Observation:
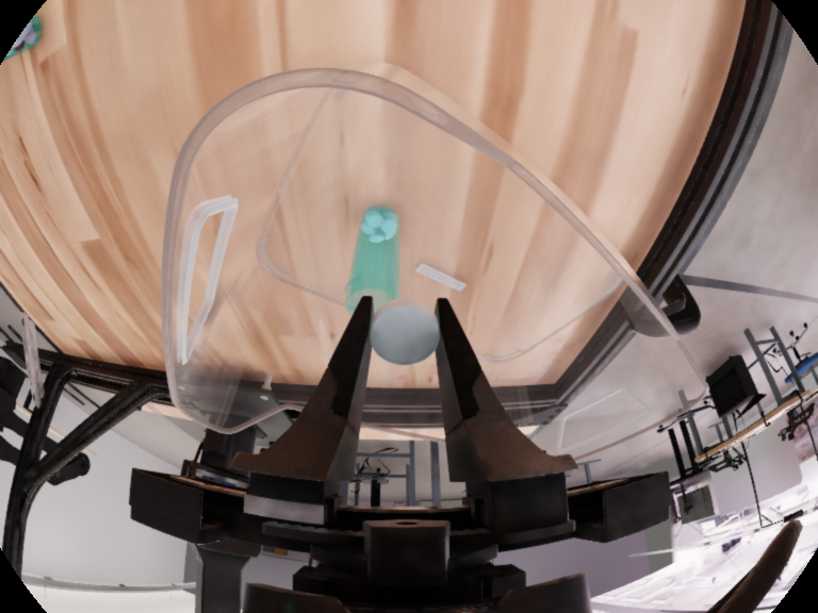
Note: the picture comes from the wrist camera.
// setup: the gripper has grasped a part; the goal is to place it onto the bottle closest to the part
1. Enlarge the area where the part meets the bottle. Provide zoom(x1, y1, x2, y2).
zoom(300, 240, 520, 460)
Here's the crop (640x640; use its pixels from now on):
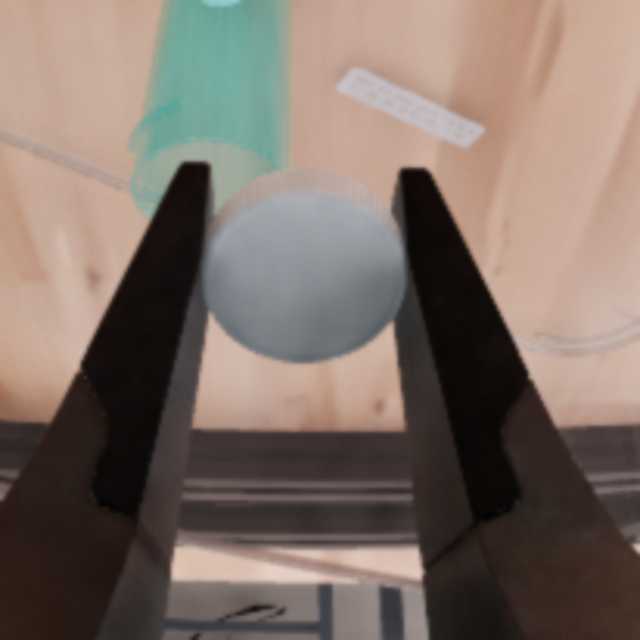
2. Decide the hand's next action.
Tilt the part's tail end 23° to the far side, pivoting on its leading end. Move the part 13 mm left and 1 mm to the far side. Then push it straight on.
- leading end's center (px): (303, 256)
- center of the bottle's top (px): (211, 193)
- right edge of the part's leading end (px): (402, 260)
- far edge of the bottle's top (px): (212, 243)
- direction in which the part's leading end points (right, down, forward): [-0.02, -0.45, 0.89]
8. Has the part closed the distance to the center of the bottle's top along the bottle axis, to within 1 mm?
no
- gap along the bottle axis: 11 mm
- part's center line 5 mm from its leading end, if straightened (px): (303, 287)
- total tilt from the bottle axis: 23°
